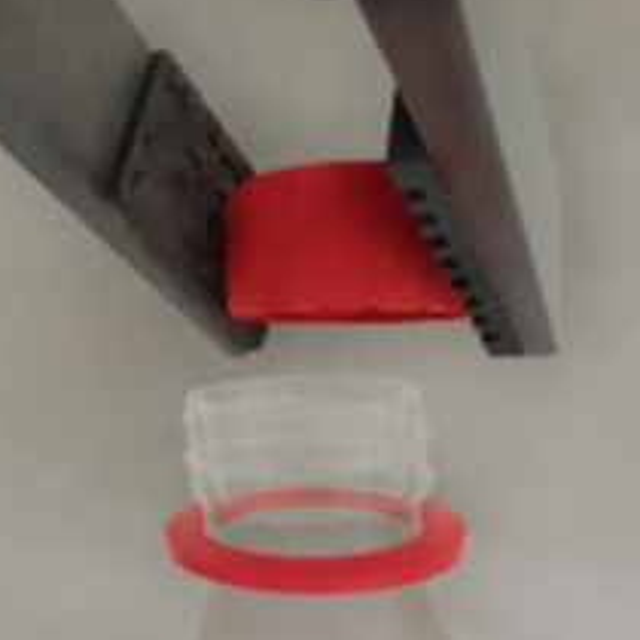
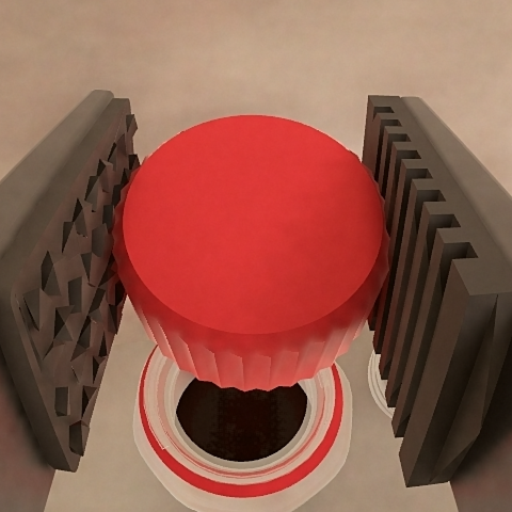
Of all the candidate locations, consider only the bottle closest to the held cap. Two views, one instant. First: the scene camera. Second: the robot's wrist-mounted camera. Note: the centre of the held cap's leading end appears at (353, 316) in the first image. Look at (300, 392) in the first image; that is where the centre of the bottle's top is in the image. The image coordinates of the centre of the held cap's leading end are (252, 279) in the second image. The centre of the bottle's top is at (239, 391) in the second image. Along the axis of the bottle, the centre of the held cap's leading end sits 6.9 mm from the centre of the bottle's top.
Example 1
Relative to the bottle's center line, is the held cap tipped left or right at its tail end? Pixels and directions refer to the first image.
right
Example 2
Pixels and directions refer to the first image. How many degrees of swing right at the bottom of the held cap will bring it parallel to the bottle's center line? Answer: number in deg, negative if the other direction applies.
3
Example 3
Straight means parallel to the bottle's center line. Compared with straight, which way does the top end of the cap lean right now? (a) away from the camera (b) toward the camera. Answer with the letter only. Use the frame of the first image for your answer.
a
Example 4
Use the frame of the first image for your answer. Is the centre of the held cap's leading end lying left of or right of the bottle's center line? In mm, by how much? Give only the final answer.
right, 7 mm
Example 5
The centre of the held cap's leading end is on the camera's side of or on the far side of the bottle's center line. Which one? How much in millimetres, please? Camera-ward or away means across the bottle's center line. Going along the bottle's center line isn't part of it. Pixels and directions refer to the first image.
far side, 12 mm
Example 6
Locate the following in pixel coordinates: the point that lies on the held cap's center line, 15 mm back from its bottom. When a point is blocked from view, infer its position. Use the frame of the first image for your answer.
(349, 196)
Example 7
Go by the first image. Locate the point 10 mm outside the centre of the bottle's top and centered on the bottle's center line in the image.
(293, 301)
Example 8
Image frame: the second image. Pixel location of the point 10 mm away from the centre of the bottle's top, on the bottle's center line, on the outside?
(238, 384)
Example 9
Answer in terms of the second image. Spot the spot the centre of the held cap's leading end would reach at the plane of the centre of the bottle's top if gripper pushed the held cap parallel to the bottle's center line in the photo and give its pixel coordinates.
(252, 293)
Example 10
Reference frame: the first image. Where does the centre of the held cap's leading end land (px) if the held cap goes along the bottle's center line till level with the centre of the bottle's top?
(358, 373)
